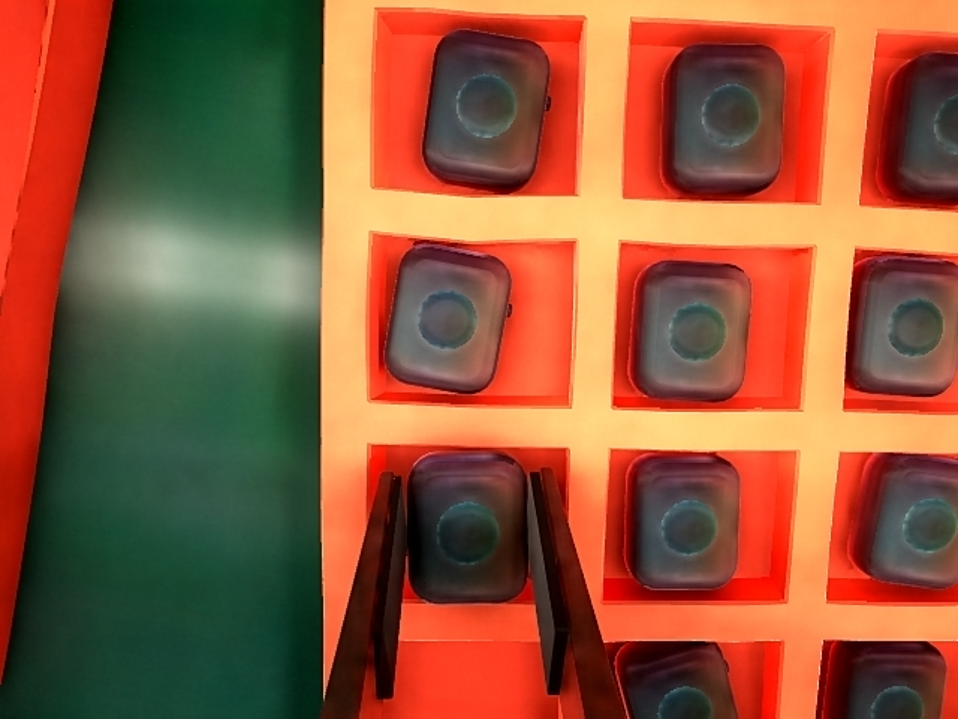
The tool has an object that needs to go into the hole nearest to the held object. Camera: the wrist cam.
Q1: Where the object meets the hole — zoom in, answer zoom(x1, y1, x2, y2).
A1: zoom(220, 230, 630, 640)
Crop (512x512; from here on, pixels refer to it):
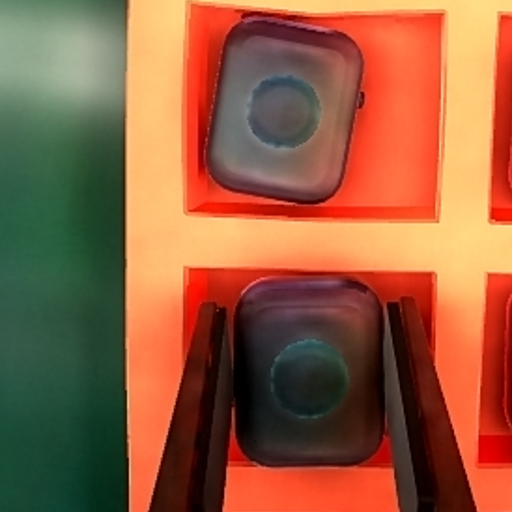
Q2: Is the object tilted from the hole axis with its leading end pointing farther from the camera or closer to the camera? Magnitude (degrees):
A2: Farther, 3.5 degrees
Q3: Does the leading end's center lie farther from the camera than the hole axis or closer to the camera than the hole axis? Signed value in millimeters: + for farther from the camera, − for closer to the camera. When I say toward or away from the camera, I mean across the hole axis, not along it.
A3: -2
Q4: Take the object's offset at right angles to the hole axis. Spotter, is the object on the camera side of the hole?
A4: Yes
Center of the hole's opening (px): (310, 368)
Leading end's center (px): (309, 363)
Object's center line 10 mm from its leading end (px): (309, 376)
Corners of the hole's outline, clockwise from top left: (187, 266), (437, 272), (429, 466), (184, 463)
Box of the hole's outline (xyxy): [184, 266, 437, 466]
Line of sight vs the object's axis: 17.8 degrees
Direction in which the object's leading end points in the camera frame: [-0.02, -0.02, 1.00]
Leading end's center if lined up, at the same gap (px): (310, 372)
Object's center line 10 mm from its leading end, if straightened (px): (309, 378)
